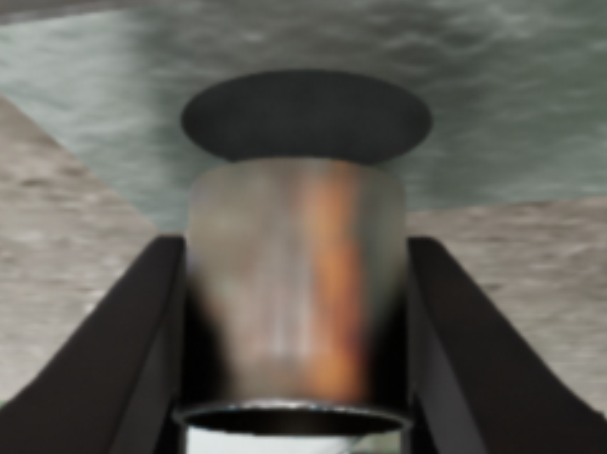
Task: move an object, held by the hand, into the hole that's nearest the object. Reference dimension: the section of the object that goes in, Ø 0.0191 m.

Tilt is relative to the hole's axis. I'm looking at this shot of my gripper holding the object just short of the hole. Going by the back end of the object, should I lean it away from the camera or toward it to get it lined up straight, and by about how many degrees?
Toward the camera, 3°
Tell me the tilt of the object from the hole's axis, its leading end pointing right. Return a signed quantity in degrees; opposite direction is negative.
0
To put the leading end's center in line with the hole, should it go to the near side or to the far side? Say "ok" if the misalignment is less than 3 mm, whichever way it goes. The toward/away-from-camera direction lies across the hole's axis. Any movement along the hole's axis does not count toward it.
near side
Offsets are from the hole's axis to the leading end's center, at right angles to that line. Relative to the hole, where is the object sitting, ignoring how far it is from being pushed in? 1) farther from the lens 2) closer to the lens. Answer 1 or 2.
1
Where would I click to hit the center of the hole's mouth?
x=306, y=125
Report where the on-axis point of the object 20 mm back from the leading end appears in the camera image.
x=293, y=419
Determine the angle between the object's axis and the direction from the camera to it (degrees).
72°
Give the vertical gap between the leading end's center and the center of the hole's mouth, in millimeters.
3.3 mm
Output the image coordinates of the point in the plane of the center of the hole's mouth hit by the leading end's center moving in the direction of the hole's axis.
x=298, y=158
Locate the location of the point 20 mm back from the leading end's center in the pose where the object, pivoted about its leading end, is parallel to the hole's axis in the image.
x=295, y=417
